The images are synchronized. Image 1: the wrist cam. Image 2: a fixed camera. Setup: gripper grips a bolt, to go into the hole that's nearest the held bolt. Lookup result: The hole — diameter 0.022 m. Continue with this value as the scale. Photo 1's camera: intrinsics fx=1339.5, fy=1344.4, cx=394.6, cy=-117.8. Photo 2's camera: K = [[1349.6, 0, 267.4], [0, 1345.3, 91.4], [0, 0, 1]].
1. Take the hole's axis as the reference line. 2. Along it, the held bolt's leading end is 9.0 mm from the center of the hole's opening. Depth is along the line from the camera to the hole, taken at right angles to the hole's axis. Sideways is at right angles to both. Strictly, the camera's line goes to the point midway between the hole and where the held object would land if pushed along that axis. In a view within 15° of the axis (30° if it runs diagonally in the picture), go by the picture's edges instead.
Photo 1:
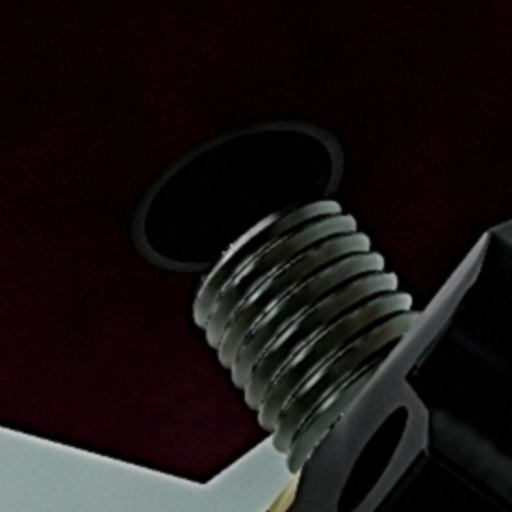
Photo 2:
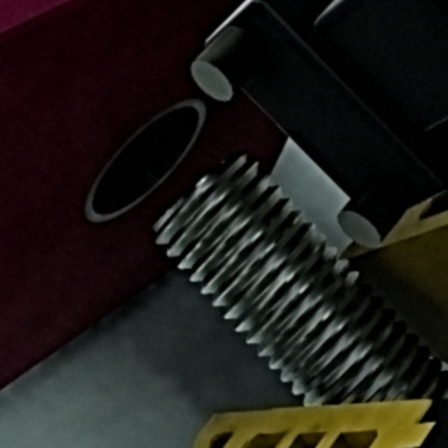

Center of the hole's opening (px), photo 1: (240, 198)
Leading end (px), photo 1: (262, 252)
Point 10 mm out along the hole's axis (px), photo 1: (272, 271)
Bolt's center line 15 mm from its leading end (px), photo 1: (343, 370)
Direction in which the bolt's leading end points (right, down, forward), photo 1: [-0.59, -0.65, 0.48]
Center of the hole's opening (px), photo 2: (146, 161)
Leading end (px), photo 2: (195, 187)
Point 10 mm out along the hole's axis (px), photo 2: (191, 204)
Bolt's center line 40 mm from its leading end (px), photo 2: (377, 386)
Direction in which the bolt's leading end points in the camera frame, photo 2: [-0.68, -0.73, 0.06]
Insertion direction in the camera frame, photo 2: [-0.71, -0.64, 0.30]
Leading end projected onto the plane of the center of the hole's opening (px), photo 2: (154, 148)
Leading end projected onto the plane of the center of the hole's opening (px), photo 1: (234, 187)

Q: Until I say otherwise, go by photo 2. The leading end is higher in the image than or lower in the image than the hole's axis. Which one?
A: Higher

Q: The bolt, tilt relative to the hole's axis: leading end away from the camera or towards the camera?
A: Towards

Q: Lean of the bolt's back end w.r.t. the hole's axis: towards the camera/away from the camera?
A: Away

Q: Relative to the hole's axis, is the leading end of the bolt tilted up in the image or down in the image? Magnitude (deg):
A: Up, 4°

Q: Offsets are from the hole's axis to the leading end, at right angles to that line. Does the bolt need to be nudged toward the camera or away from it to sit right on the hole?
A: Away from it
